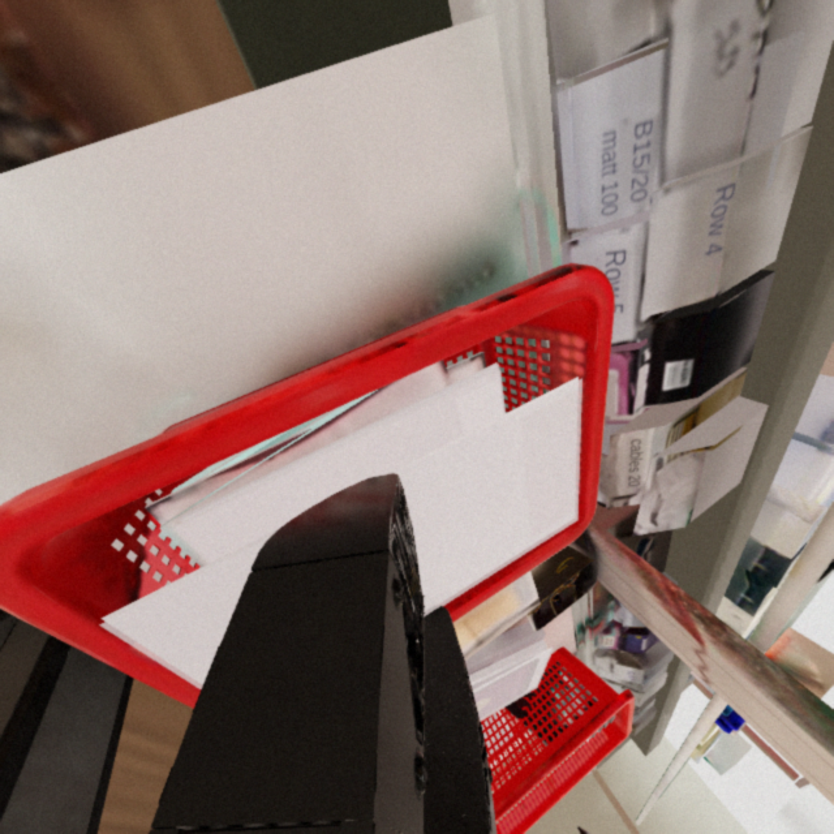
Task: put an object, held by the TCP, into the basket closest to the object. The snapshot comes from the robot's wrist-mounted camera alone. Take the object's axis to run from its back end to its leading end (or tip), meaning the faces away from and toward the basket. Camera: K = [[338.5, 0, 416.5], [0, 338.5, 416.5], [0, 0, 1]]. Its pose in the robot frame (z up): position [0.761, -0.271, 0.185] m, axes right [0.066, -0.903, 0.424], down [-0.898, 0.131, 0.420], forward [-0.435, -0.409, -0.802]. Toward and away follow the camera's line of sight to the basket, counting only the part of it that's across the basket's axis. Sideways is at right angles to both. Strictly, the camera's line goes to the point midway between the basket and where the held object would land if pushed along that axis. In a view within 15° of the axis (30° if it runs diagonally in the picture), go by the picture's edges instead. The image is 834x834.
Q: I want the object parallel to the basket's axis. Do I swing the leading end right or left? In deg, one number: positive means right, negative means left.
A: 0
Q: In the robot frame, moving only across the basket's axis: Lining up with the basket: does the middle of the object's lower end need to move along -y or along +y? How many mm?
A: -y, 11.4 mm
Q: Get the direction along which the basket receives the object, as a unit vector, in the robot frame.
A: [0.00, 0.00, -1.00]
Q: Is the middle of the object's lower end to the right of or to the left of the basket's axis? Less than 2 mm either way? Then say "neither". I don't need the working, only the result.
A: Left
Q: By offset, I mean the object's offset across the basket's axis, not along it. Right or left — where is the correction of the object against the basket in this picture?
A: Right
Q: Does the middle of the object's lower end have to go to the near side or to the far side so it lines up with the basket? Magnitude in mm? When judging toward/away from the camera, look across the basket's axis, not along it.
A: Far side, 16.8 mm
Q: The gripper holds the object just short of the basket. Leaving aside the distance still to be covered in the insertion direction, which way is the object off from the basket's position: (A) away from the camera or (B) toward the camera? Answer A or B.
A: B
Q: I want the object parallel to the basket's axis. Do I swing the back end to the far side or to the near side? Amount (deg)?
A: 0°
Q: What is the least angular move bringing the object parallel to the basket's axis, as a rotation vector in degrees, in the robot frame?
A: [1, 0, 0]
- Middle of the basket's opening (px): [417, 536]
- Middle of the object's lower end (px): [413, 551]
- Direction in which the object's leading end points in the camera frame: [-0.42, -0.42, 0.81]
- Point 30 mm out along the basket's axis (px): [447, 587]
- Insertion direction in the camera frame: [-0.42, -0.42, 0.80]
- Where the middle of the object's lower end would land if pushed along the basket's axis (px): [396, 521]
